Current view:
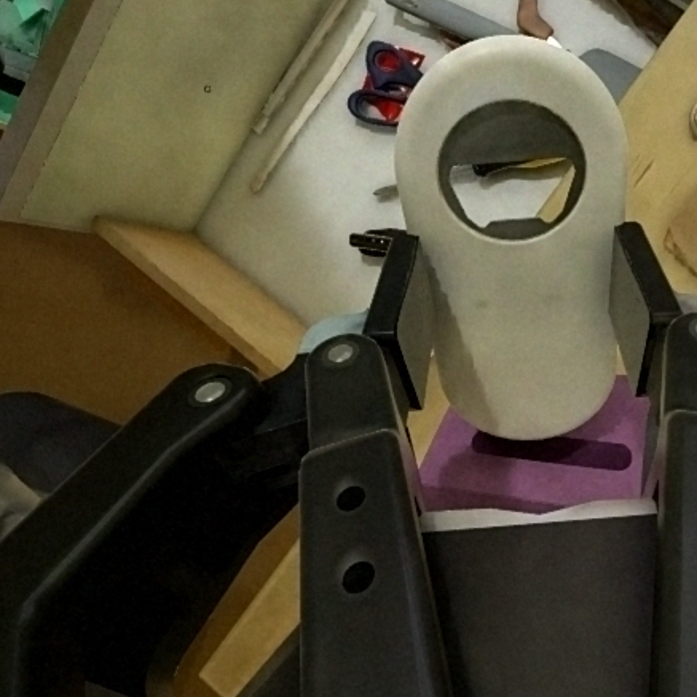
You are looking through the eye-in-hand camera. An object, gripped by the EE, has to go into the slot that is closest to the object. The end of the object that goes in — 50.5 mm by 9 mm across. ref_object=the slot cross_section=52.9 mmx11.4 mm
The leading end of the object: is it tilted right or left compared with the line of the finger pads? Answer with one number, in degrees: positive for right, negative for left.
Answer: 1

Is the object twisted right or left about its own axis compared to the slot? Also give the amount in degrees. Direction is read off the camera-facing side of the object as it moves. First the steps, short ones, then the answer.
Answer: Across its leading end, its midline runs from x=505, y=437 to x=559, y=433
Matched to the slot, that would run from x=506, y=432 to x=558, y=438
So it's rolled about 14° right
=> Right, 14 degrees

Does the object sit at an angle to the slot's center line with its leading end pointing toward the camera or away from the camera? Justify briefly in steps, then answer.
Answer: Leading end at x=532, y=435
50 mm back along its center line: x=521, y=295
If it were straight, that would be at x=519, y=299
The difference has a component of 3.6 px away from the camera
At about 2.04 px/mm, that's 3.6 / 2.04 = 1.8 mm
Its rear end leans asin(1.8 / 50) = 2° that way, so its leading end points toward the camera
=> Toward

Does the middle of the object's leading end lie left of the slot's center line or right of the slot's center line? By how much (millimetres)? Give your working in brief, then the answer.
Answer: Leading end at x=532, y=435, slot at x=549, y=448
Gap along the axis ≈ 6.7 mm
Pushed straight in, it lands at x=533, y=449
Its miss has a component of 15.4 px left
Scale that way ≈ 3.07 px/mm
Offset = 15.4 / 3.07 = 5.0 mm
=> Left, 5.0 mm

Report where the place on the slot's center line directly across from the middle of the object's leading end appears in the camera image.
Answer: x=548, y=434
